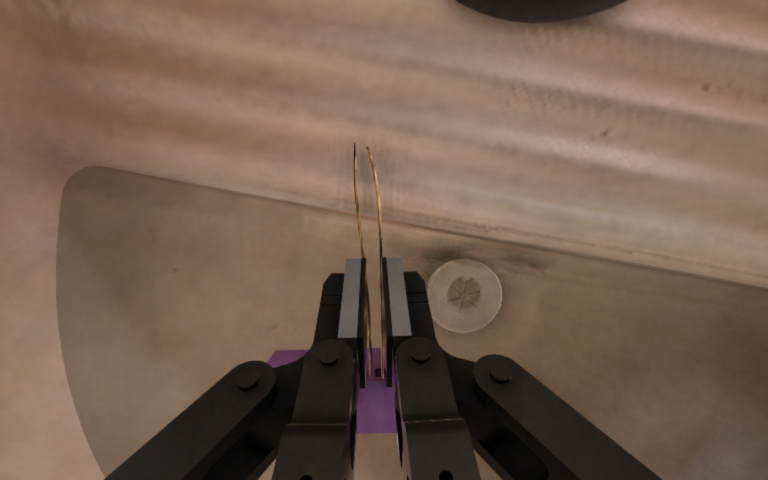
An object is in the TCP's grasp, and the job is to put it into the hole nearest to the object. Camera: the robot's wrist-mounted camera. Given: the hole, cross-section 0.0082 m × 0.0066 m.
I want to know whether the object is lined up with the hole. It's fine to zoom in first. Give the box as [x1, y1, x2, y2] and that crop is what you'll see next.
[300, 290, 430, 420]
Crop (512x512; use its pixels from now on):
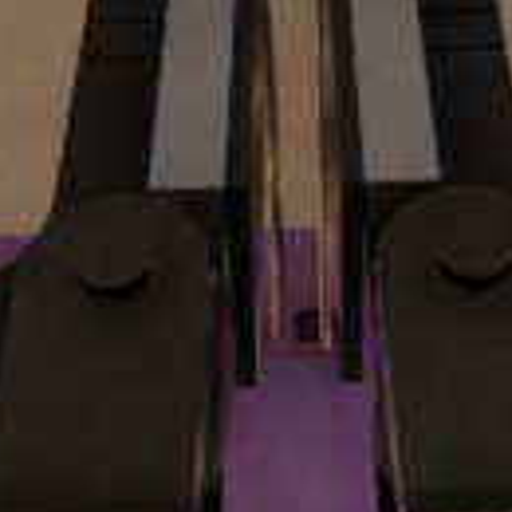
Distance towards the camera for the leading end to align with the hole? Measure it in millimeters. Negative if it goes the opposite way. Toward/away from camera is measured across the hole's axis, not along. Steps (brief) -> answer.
Leading end at (302, 340), hole at (332, 324)
Gap along the axis ≈ 0.9 mm
Pushed straight in, it lands at (302, 349)
Its miss has a component of 23.0 px closer to the camera
Scale that way ≈ 5.17 px/mm
Offset = 23.0 / 5.17 = 4.4 mm
=> -4.4
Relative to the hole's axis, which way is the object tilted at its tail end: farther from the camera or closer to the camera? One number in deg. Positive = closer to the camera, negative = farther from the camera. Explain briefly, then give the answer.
Leading end at (302, 340)
30 mm back along its center line: (285, 30)
If it were straight, that would be at (290, 32)
The difference has a component of 2.2 px farther from the camera
At about 3.25 px/mm, that's 2.2 / 3.25 = 0.7 mm
Its tail end leans asin(0.7 / 30) = 1° that way, so its leading end points closer to the camera
=> -1
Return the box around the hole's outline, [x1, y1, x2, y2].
[291, 308, 374, 342]
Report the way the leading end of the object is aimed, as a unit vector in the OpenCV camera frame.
[0.05, 0.99, 0.13]
